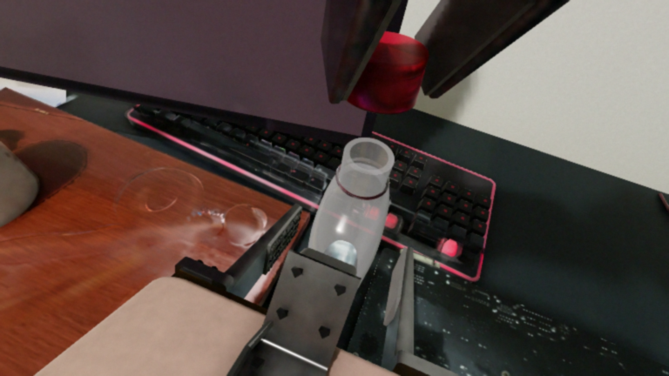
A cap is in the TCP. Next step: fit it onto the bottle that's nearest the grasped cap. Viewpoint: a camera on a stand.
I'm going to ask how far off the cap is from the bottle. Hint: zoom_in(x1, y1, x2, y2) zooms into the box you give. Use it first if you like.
zoom_in(280, 0, 500, 220)
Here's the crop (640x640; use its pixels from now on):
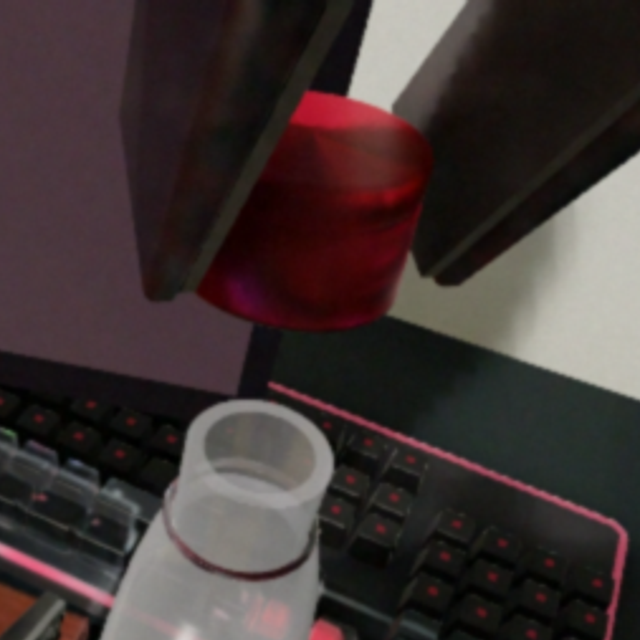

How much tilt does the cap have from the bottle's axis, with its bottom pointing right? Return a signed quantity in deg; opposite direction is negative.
3

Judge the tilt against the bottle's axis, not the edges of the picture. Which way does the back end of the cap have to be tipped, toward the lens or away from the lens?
Toward the lens

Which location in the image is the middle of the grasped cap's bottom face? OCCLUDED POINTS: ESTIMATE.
[288, 268]

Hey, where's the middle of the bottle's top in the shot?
[260, 451]

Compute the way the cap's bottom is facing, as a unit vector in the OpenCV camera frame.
[-0.07, 0.67, 0.74]

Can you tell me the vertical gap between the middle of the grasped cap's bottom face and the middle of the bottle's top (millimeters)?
34.8

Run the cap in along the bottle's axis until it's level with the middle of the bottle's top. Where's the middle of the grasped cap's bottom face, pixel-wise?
[241, 448]

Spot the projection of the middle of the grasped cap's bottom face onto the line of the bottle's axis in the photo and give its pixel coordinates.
[311, 271]
